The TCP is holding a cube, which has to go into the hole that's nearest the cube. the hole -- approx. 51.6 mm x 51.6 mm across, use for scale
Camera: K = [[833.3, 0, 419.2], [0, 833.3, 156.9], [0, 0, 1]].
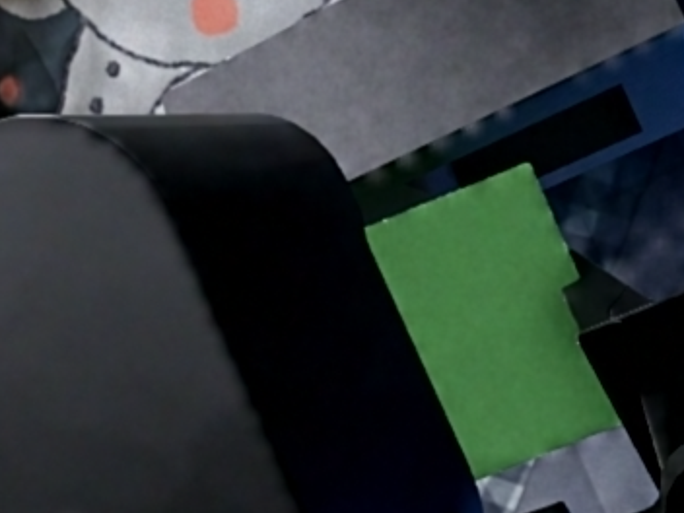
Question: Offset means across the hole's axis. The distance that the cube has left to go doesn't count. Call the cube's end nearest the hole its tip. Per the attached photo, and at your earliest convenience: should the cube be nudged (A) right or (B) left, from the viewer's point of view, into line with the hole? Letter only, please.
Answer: A
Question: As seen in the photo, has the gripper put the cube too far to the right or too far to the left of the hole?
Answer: It has put it too far to the left.
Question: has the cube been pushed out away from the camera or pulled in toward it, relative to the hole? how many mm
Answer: pulled in toward the camera, 18.8 mm
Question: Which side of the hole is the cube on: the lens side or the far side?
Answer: the lens side
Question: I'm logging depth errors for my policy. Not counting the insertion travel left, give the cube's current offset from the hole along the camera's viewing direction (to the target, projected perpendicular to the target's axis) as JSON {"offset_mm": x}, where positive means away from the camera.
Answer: {"offset_mm": -18.8}
